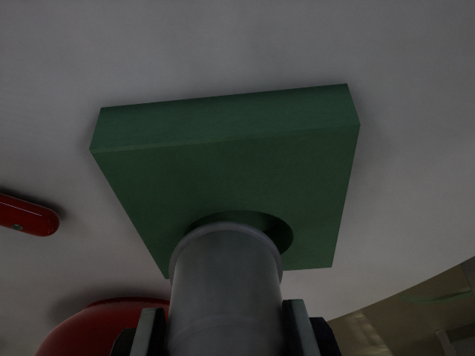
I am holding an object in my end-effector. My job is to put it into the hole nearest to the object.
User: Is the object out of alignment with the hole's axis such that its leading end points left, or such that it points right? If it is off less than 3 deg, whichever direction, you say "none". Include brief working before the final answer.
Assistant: Leading end at (226, 268)
30 mm back along its center line: (226, 319)
If it were straight, that would be at (226, 344)
The difference has a component of 0.8 px right
At about 2.81 px/mm, that's 0.8 / 2.81 = 0.3 mm
Its rear end leans asin(0.3 / 30) = 1° that way, so its leading end points left
Answer: none
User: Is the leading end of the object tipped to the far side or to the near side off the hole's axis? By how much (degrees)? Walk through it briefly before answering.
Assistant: If it were straight, the object would be seen about 64° from end-on
It's seen about 34° from end-on
Its rear end leans 64 - 34 = 30° to the near side, so its leading end points to the far side
Answer: Far side, 30 deg
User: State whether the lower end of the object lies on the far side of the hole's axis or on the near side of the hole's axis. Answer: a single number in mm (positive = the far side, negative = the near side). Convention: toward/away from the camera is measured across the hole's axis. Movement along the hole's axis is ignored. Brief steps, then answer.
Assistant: Leading end at (226, 268), hole at (238, 241)
Gap along the axis ≈ 15.3 mm
Pushed straight in, it lands at (225, 236)
Its miss has a component of 4.8 px to the near side
Scale that way ≈ 1.13 px/mm
Offset = 4.8 / 1.13 = 4.2 mm
Answer: -4.2
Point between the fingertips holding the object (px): (226, 321)
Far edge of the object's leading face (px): (227, 313)
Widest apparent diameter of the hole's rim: 111 px
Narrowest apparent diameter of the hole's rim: 55 px
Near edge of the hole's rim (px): (238, 210)
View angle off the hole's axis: 61 deg
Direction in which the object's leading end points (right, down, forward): [-0.03, -0.36, 0.93]
